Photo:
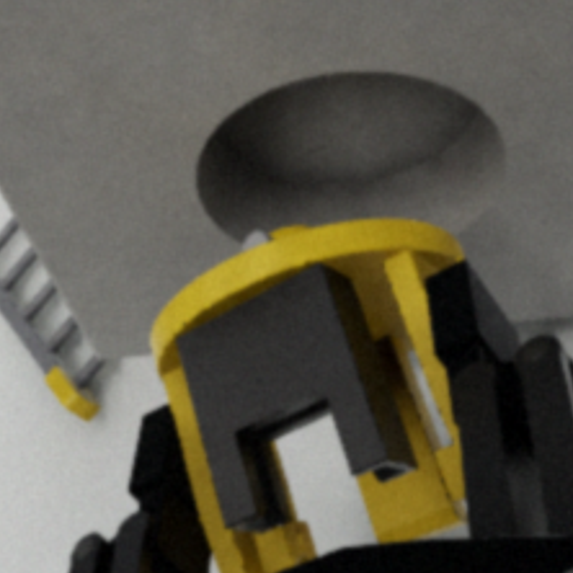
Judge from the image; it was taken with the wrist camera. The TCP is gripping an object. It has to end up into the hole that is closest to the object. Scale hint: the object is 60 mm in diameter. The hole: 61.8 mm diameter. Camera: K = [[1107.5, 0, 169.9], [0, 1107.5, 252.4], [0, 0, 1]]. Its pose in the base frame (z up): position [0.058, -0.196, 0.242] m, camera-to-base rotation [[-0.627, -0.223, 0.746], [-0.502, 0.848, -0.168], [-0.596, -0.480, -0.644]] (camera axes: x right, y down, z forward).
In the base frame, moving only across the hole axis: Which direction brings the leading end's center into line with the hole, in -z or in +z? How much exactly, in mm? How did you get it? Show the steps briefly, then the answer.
Move right ≈ 13.0 mm, along [-0.71, -0.52, -0.48]
Move away from the camera ≈ 3.0 mm, along [0.39, 0.28, -0.88]
z: 13.0 × -0.48 + 3.0 × -0.88 = -8.9 mm
=> 8.9 mm -z
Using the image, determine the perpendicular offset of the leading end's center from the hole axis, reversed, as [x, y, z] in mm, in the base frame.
[-8.1, -5.9, -8.8]
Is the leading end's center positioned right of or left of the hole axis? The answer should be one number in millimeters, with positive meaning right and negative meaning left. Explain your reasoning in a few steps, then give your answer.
Leading end at (285, 242), hole at (348, 179)
Gap along the axis ≈ 16.8 mm
Pushed straight in, it lands at (283, 174)
Its miss has a component of 64.9 px left
Scale that way ≈ 4.99 px/mm
Offset = 64.9 / 4.99 = 13.0 mm
=> -13.0
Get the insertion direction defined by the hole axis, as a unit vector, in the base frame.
[0.59, -0.81, 0.00]
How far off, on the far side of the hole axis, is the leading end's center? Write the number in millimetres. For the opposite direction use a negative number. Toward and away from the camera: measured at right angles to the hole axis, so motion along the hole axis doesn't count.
-3.0
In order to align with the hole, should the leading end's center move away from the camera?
yes
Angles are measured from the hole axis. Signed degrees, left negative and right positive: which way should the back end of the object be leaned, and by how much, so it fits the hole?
-14°
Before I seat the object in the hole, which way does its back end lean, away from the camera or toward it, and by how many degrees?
Away from the camera, by 8 degrees.
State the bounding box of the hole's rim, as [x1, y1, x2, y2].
[196, 71, 506, 266]
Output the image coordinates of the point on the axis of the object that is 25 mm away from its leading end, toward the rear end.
(323, 358)
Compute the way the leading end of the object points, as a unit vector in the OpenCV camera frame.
[-0.23, -0.85, 0.47]
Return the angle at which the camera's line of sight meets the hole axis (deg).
51
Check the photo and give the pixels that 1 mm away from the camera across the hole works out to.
3.1
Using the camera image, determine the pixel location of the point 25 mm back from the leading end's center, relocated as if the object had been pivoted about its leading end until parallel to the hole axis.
(288, 354)
